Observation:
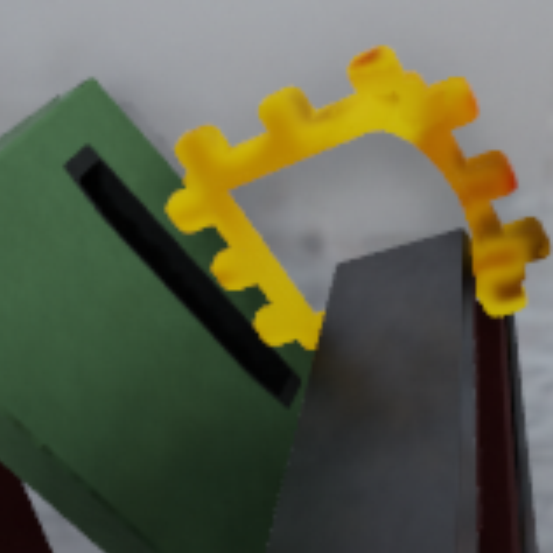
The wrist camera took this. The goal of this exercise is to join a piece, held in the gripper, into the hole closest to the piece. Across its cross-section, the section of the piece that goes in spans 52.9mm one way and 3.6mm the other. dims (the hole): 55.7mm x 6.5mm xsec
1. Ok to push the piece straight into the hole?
Not yet. Tilt the piece's rear end 5° toward the bottom of the picture and 18° to the near side, pivoting on its leading end. Then slide it straight in.
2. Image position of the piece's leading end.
(219, 275)
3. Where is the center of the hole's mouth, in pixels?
(191, 285)
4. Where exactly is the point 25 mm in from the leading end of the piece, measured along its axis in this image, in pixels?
(346, 227)
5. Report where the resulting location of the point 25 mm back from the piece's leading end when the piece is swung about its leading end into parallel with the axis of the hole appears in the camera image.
(323, 247)
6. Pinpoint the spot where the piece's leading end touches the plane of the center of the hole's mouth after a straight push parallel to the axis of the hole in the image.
(189, 284)
